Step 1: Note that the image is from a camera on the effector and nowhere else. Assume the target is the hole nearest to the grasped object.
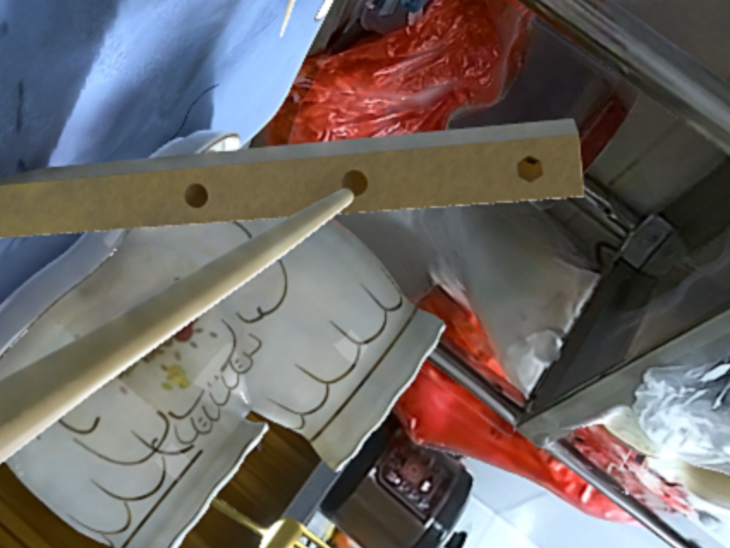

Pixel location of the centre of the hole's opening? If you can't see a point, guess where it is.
(354, 183)
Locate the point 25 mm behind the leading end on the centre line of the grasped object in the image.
(316, 215)
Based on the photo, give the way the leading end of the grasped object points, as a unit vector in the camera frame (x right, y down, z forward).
[0.31, -0.13, 0.94]
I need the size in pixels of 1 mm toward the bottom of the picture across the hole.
3.7
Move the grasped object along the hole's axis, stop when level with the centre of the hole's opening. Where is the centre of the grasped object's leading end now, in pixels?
(366, 181)
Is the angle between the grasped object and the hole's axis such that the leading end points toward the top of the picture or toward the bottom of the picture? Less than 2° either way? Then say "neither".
neither
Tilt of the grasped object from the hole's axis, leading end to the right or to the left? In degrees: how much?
Right, 3.0°
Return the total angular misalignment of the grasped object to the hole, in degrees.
3.3°
